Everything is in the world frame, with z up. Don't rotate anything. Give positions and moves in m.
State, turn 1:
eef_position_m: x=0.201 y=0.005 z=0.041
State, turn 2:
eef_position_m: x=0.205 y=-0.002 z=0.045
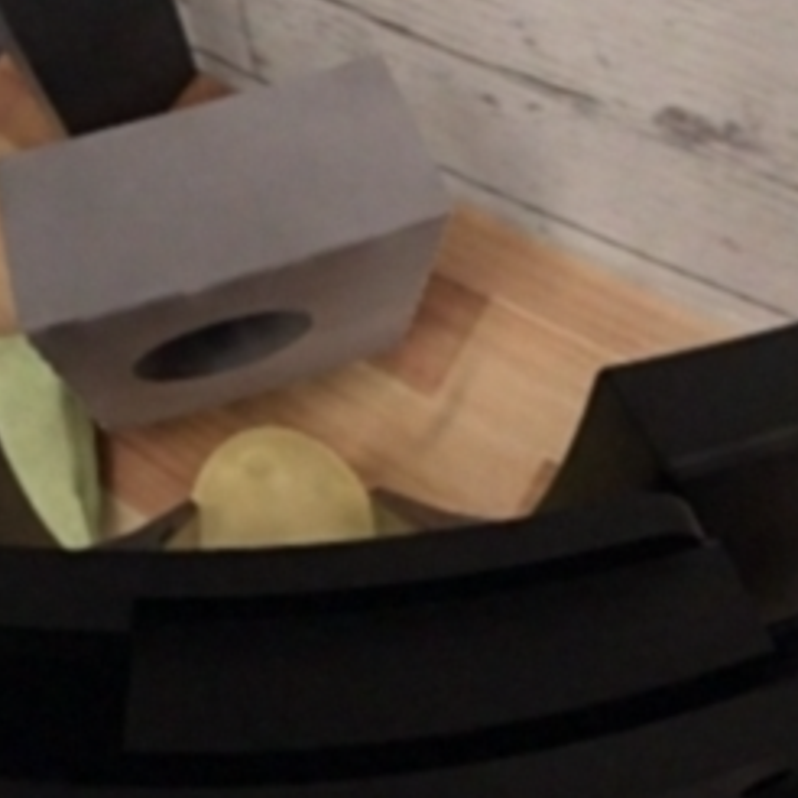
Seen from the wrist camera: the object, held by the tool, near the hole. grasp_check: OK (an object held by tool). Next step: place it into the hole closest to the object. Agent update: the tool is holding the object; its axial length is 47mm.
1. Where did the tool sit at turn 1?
x=0.201 y=0.005 z=0.041

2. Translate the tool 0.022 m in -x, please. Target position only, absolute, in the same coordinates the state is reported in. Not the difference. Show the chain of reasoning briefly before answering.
Now at x=0.205 y=-0.002 z=0.045
Move by x=-0.022 y=0.000 z=0.000
x: 0.205 - 0.022 = 0.183
y: -0.002 + 0.000 = -0.002
z: 0.045 + 0.000 = 0.045
Answer: x=0.183 y=-0.002 z=0.045
